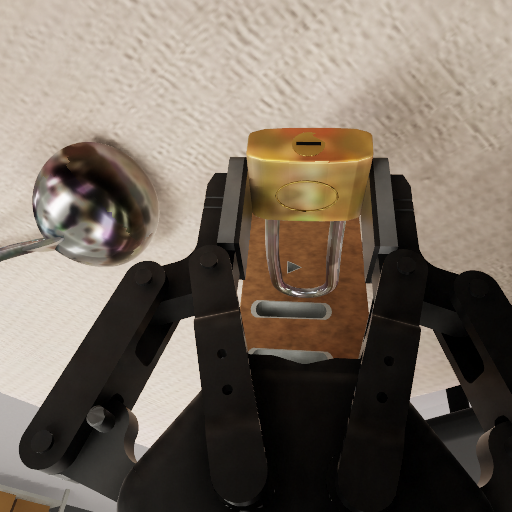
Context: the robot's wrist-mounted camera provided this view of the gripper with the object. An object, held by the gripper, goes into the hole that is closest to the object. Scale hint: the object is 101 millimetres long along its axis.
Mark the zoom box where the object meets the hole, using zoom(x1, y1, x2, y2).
zoom(180, 80, 450, 350)
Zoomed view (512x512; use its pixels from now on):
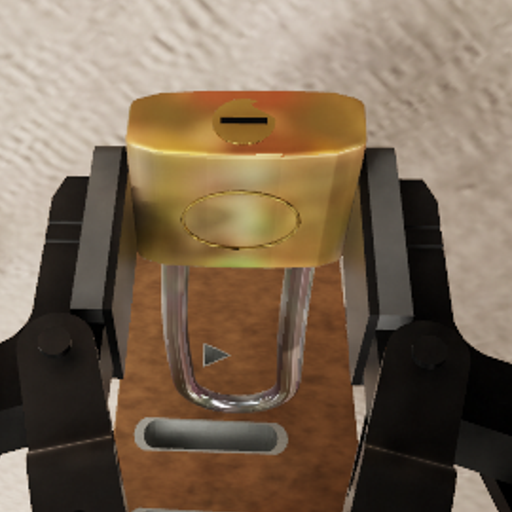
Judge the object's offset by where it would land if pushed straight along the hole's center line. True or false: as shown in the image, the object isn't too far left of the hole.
True
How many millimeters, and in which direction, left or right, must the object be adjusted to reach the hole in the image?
6.4 mm, left
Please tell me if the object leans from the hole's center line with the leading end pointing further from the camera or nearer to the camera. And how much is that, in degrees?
Further, 9°
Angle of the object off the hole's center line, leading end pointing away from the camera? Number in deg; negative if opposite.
+9
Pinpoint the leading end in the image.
(235, 409)
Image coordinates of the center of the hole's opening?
(210, 435)
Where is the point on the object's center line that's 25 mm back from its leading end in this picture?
(237, 359)
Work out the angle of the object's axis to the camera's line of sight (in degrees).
28°
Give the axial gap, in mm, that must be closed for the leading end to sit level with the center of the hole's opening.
12.3 mm
